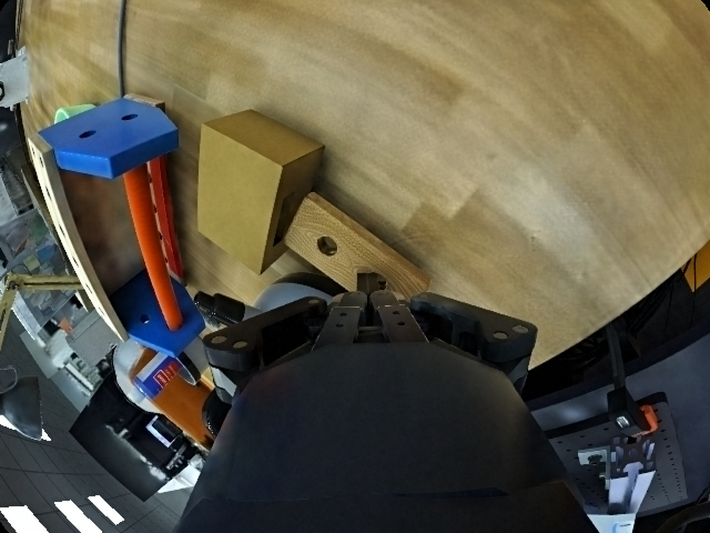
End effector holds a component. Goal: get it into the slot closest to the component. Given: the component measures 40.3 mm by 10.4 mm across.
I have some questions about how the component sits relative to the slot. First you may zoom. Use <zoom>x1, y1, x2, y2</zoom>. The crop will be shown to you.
<zoom>220, 140, 440, 360</zoom>
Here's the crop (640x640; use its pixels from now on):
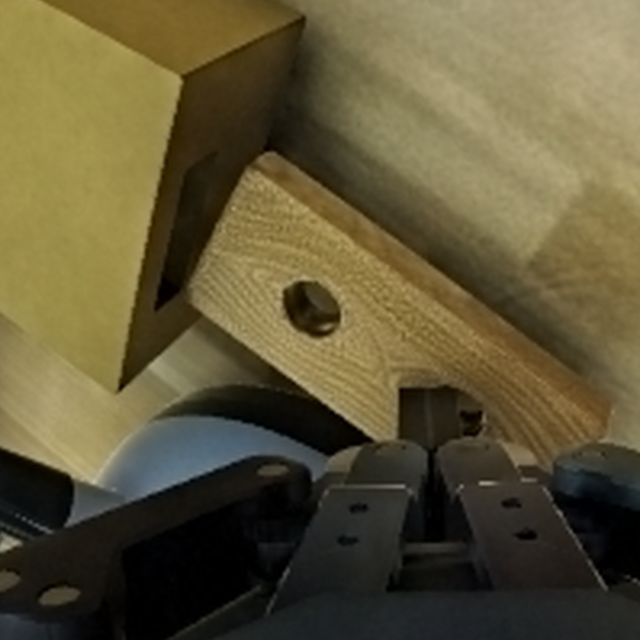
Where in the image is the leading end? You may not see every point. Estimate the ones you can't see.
(222, 225)
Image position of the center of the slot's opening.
(183, 235)
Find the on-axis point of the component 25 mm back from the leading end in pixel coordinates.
(315, 293)
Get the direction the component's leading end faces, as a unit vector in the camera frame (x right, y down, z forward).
[-0.81, -0.59, -0.05]
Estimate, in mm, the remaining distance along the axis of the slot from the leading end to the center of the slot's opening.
5.9 mm
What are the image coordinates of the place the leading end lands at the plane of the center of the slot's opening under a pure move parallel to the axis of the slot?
(200, 211)
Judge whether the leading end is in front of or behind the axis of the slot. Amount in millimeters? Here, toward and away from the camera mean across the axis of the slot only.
1.1 mm behind
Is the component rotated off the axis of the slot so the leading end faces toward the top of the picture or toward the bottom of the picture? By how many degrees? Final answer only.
3.8° up
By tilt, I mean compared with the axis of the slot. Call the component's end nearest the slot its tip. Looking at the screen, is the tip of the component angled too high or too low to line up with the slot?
Too high
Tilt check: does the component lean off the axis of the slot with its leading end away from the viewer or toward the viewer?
toward
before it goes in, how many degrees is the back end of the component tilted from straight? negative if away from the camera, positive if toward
-7.4°
